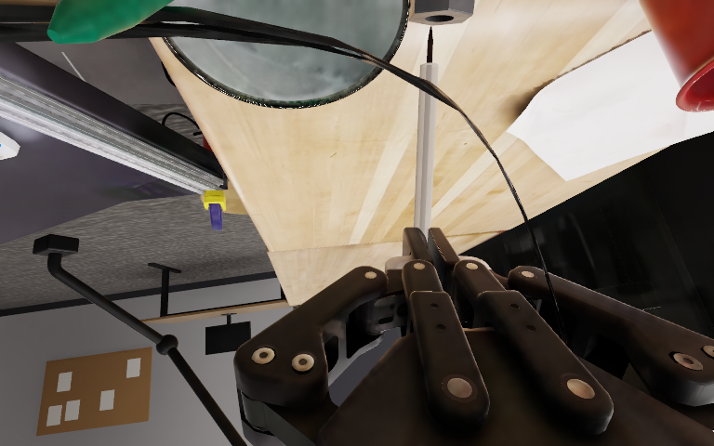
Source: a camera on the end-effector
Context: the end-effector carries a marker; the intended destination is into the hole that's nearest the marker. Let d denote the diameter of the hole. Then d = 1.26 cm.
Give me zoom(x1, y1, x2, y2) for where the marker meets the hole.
zoom(370, 0, 490, 120)
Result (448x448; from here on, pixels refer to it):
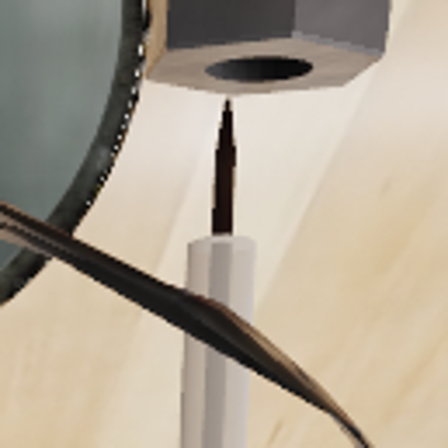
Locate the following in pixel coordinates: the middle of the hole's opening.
[259, 69]
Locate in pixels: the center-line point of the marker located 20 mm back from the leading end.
[219, 279]
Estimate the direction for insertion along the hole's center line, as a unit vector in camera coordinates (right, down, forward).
[0.02, -0.94, -0.33]
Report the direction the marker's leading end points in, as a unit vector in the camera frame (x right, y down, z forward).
[0.01, -0.98, -0.18]
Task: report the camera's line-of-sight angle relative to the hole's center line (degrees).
78°
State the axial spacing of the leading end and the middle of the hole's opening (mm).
3.4 mm
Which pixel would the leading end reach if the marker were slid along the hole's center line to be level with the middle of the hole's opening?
[230, 66]
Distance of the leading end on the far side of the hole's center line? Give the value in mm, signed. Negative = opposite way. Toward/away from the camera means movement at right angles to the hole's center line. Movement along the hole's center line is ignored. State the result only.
-2.0
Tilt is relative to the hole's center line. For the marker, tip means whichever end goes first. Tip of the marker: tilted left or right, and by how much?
Left by 3°
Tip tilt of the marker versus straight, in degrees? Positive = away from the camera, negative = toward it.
+8°
